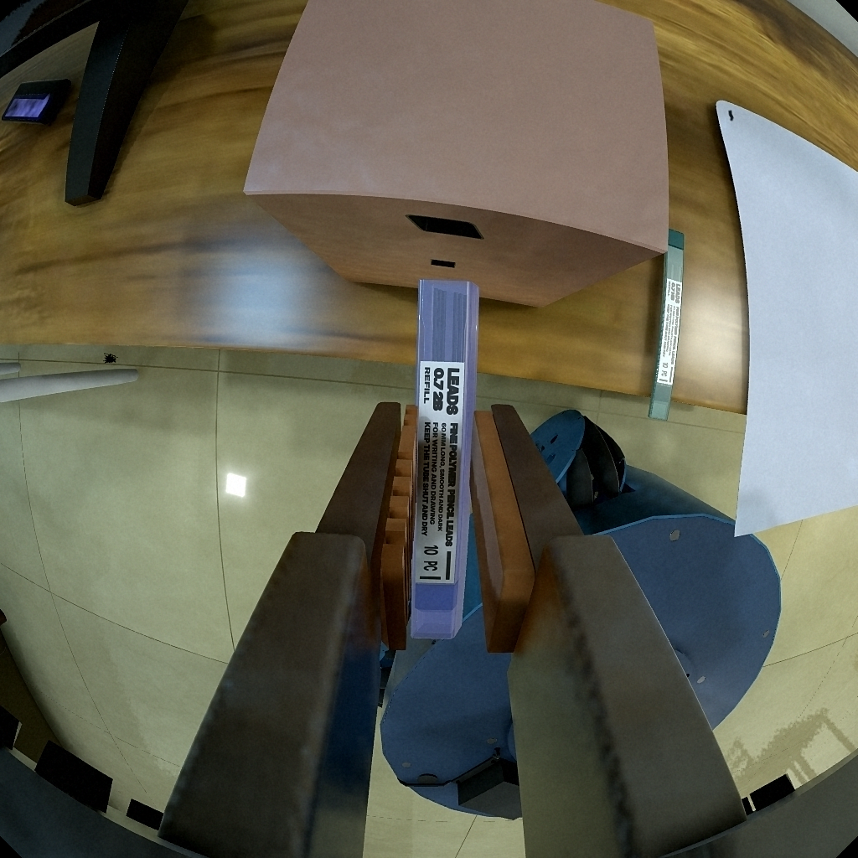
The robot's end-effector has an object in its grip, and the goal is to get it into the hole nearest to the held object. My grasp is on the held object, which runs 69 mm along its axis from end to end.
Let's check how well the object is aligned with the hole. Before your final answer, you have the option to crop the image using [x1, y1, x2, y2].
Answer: [260, 130, 690, 560]
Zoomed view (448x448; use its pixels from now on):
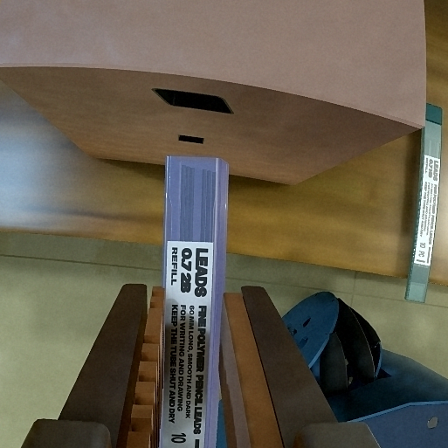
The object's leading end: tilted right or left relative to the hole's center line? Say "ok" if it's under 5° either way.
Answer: Left
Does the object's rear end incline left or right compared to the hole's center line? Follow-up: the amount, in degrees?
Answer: Right, 6°
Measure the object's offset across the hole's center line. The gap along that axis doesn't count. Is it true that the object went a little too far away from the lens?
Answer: No
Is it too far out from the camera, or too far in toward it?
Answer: Too far in toward the camera, 2 mm.
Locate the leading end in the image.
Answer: [198, 159]
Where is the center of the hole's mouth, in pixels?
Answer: [194, 101]
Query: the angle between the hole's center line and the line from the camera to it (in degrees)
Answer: 71°
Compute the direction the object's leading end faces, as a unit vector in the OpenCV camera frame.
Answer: [0.03, -0.99, -0.16]
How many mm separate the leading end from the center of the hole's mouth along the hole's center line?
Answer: 11 mm
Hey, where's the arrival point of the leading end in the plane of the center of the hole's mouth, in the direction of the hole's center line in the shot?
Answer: [206, 98]
